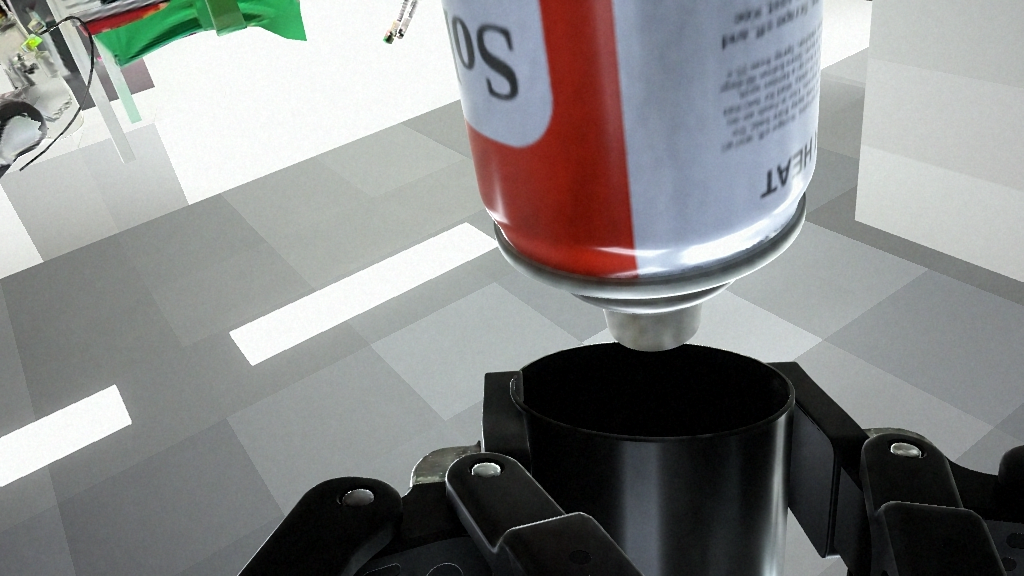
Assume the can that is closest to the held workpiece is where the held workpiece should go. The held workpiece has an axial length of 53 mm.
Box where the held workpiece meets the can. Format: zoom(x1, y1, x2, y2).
zoom(460, 86, 950, 576)
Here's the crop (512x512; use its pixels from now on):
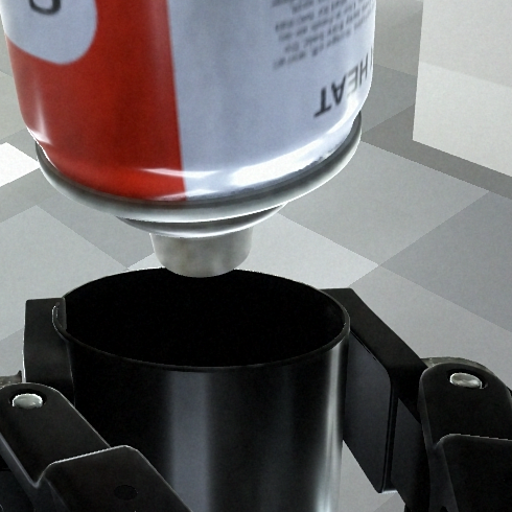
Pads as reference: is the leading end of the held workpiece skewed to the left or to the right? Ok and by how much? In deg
0°
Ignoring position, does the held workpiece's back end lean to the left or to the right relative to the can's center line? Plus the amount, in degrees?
Left, 5°
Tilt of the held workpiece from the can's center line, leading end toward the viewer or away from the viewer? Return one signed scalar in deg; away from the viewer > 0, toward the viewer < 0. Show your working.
Leading end at (196, 308)
30 mm back along its center line: (196, 458)
If it were straight, that would be at (206, 422)
The difference has a component of 42.2 px toward the viewer
At about 4.01 px/mm, that's 42.2 / 4.01 = 10.5 mm
Its back end leans asin(10.5 / 30) = 20° that way, so its leading end points away from the viewer
Answer: 20
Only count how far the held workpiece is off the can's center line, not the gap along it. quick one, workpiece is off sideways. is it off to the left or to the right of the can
to the left
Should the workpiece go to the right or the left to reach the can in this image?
The right
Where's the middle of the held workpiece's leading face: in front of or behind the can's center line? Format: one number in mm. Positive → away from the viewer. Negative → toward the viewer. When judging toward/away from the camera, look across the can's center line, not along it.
-0.3
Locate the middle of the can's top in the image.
(203, 249)
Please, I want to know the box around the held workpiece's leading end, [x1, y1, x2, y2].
[52, 265, 348, 368]
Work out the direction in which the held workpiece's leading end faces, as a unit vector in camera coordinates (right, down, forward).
[-0.03, -0.97, -0.23]
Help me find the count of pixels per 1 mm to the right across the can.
5.9
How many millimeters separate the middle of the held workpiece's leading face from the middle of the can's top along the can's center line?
13.0 mm
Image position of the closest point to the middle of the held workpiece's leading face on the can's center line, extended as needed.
(207, 306)
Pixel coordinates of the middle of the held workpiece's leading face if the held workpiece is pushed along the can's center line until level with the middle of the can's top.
(191, 251)
